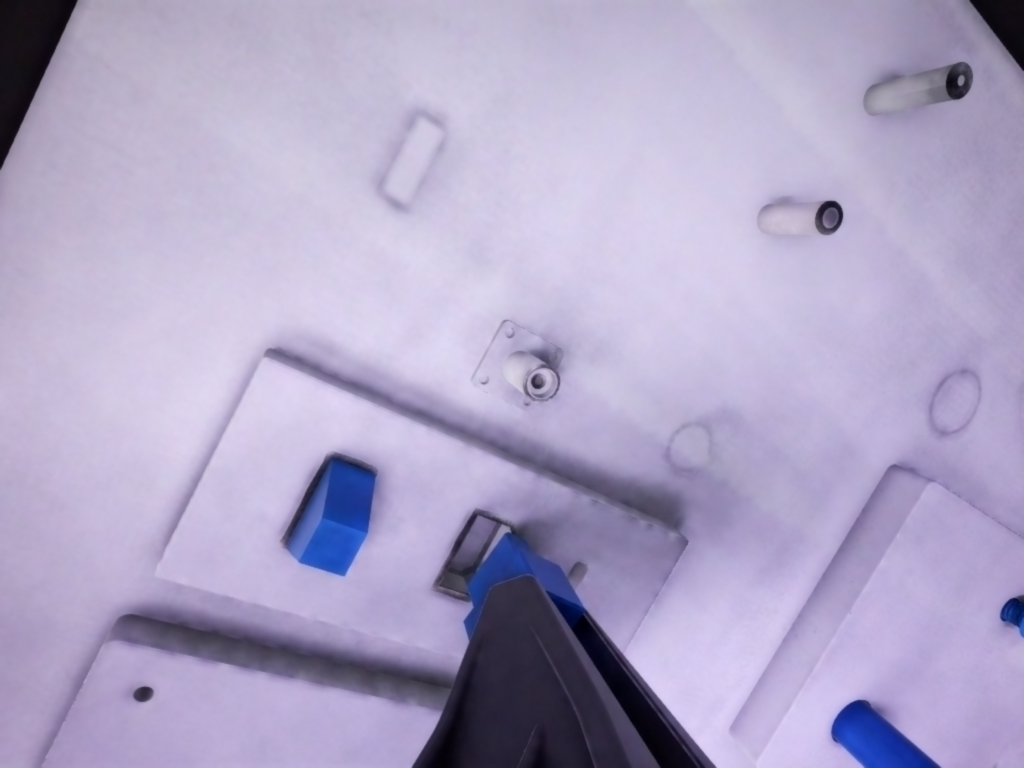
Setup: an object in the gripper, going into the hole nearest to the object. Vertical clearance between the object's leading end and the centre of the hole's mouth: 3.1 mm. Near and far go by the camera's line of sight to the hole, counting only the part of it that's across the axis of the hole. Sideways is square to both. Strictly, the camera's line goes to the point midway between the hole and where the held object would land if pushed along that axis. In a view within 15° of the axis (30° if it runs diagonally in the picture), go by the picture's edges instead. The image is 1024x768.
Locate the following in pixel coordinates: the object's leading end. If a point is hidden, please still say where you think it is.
(499, 565)

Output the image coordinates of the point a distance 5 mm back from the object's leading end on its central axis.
(505, 578)

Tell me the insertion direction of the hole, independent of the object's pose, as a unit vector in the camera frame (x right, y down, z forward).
[-0.31, -0.25, 0.92]

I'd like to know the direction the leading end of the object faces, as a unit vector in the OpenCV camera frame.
[-0.27, -0.30, 0.92]

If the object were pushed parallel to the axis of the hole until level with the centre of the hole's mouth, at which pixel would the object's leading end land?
(495, 558)

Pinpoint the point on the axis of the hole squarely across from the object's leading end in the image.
(482, 565)

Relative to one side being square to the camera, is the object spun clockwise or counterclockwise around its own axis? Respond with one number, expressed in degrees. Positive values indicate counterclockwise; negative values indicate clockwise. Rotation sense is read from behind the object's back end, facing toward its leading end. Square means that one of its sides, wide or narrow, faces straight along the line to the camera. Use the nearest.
35

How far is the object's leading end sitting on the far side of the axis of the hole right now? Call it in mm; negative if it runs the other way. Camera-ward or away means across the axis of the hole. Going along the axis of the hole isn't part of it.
2.6

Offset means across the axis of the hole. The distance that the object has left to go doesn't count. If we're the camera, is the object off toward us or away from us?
away from us

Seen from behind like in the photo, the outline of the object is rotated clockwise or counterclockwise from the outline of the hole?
clockwise

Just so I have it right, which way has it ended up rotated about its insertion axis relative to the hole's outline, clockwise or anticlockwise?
Clockwise

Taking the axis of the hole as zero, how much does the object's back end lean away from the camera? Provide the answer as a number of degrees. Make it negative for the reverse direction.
1
